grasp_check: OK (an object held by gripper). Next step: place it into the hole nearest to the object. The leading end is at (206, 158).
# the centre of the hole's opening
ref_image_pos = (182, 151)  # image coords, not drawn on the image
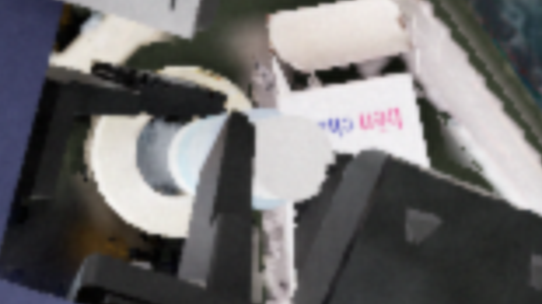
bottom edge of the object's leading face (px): (206, 197)
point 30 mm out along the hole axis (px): (202, 151)
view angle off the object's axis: 11 degrees
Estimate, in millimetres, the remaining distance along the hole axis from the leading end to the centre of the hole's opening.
Can't tell exactly when looking along the axis: probably 0 to 22 mm. A side view would help.
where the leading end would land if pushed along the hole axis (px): (198, 158)
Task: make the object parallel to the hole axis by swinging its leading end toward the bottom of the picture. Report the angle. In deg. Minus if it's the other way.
0
